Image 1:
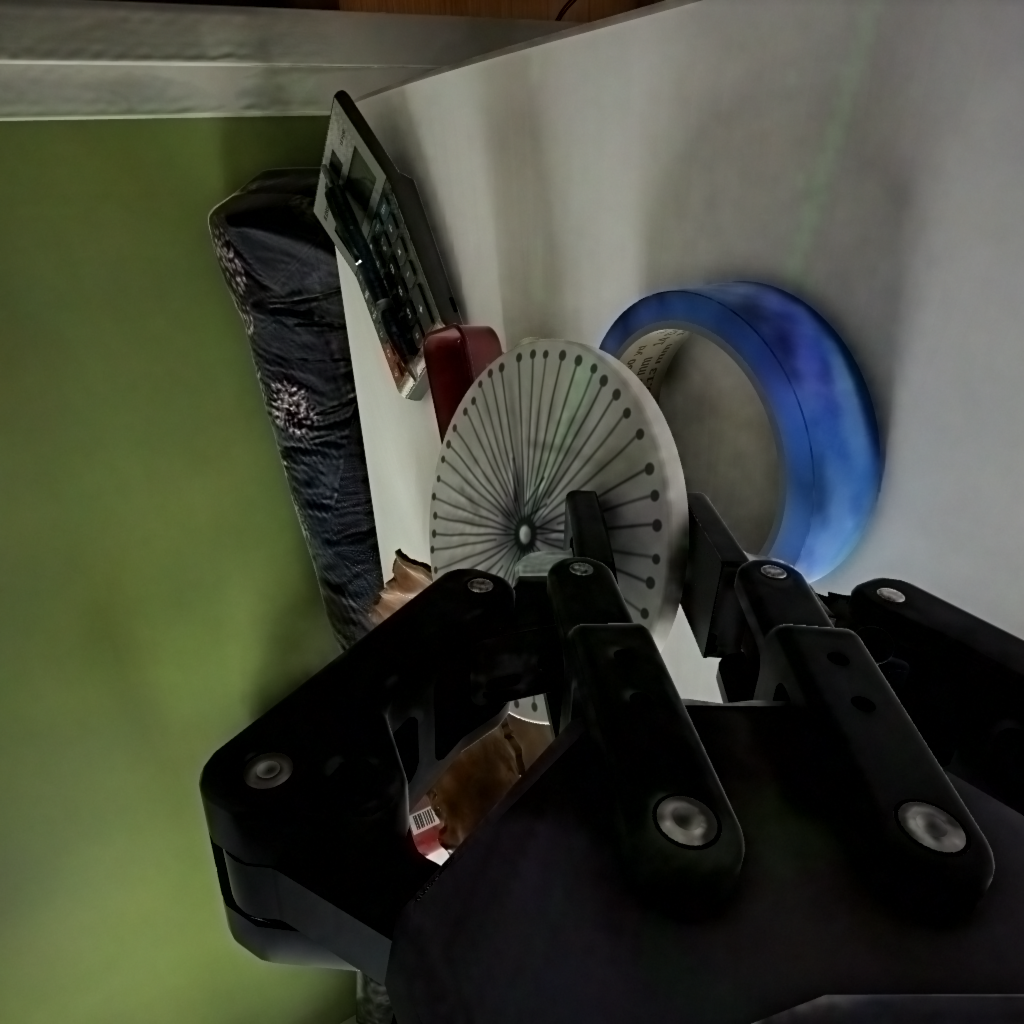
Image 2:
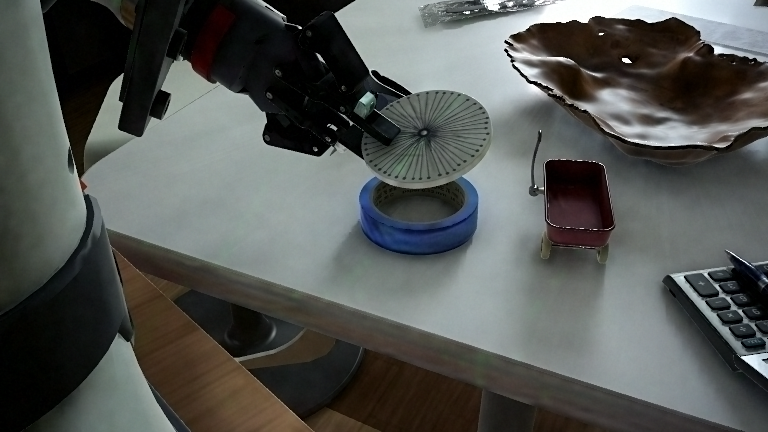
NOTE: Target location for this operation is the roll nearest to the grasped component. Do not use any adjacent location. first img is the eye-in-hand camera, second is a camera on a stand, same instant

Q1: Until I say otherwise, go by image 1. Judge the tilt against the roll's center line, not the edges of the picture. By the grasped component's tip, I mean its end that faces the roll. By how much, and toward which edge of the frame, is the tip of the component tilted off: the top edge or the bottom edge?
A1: 13.7° toward the bottom edge
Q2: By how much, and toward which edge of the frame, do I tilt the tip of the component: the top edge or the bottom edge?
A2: 13.7° toward the top edge
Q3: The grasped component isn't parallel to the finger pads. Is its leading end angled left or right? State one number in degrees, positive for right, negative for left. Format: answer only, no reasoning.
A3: +54.5
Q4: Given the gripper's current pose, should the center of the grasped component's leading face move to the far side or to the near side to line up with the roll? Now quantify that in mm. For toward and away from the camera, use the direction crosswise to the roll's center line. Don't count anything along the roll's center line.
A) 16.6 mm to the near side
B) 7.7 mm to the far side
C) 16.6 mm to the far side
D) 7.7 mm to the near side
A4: D
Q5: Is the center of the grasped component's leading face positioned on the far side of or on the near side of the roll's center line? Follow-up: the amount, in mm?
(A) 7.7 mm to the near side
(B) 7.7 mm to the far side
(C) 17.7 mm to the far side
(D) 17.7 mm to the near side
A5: B
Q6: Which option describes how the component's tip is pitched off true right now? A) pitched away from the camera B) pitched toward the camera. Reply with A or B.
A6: A
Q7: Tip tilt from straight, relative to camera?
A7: 13.6° away from the camera.
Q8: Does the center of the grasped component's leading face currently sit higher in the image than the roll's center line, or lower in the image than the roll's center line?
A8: lower
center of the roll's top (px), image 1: (676, 458)
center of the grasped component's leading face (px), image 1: (544, 530)
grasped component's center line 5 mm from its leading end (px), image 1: (530, 530)
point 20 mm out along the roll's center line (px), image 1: (622, 473)
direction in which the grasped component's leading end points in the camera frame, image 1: [0.80, 0.02, 0.60]
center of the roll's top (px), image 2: (418, 195)
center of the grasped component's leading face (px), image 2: (427, 140)
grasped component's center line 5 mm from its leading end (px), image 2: (426, 136)
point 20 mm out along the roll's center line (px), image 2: (418, 174)
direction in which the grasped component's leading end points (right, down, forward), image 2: [0.23, 0.63, 0.74]
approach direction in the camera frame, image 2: [0.02, 0.83, 0.56]
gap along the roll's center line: 45.2 mm
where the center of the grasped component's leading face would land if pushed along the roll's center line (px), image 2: (426, 189)
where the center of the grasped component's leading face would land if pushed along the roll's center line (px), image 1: (670, 491)
